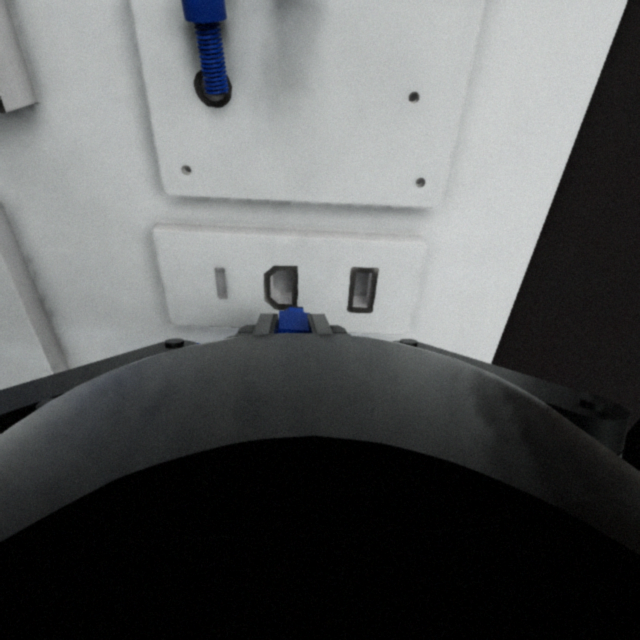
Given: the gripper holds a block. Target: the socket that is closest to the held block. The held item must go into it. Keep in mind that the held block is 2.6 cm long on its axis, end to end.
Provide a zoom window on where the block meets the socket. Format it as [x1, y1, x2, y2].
[240, 270, 340, 370]
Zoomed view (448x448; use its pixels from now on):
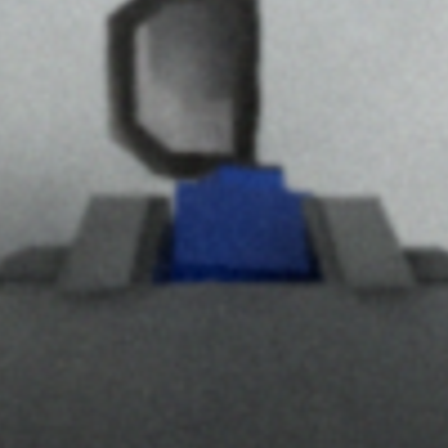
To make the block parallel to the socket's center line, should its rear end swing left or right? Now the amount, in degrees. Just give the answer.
Left, 3°
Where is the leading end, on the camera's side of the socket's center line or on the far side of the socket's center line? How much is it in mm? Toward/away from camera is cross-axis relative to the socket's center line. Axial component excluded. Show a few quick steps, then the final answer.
Leading end at (233, 241), socket at (184, 81)
Gap along the axis ≈ 21.0 mm
Pushed straight in, it lands at (247, 120)
Its miss has a component of 29.3 px away from the camera
Scale that way ≈ 8.2 px/mm
Offset = 29.3 / 8.2 = 3.6 mm
Final answer: Far side, 3.6 mm
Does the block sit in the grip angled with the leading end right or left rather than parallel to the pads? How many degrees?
0°
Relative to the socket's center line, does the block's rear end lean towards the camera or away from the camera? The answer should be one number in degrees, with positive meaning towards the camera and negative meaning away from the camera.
11
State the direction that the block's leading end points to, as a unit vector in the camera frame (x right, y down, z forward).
[-0.06, -0.43, 0.90]
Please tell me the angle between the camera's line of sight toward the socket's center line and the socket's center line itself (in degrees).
32°
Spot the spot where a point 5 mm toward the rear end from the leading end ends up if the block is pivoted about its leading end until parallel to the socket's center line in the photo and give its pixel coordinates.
(229, 273)
